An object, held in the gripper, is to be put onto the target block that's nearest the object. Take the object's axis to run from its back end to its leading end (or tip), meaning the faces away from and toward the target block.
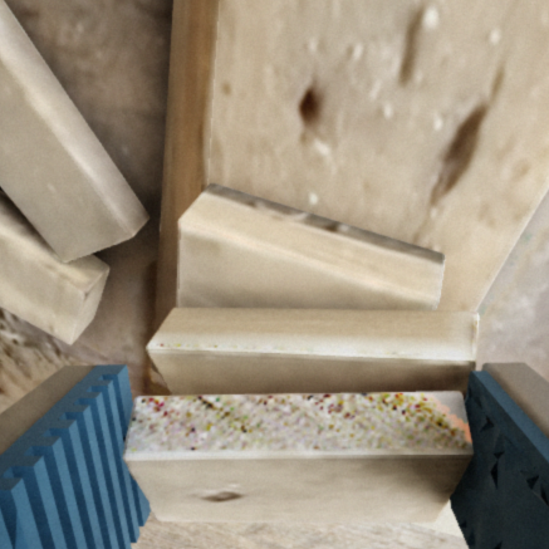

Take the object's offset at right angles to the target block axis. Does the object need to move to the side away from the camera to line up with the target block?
Yes
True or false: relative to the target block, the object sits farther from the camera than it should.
False
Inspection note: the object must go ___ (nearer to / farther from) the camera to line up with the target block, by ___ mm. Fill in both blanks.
Farther from, 1.0 mm
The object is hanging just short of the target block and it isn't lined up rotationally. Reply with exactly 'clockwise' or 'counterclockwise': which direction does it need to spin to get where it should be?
counterclockwise
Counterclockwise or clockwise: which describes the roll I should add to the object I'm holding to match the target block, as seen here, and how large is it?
Counterclockwise, 10°.
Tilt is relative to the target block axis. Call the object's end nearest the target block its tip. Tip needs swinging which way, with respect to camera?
Away from the camera.
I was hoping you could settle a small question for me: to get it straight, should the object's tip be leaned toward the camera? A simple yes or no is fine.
No
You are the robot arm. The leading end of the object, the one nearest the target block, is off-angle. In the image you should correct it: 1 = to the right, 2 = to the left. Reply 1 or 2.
1
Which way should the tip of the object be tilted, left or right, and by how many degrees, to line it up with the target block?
Right, 15 degrees
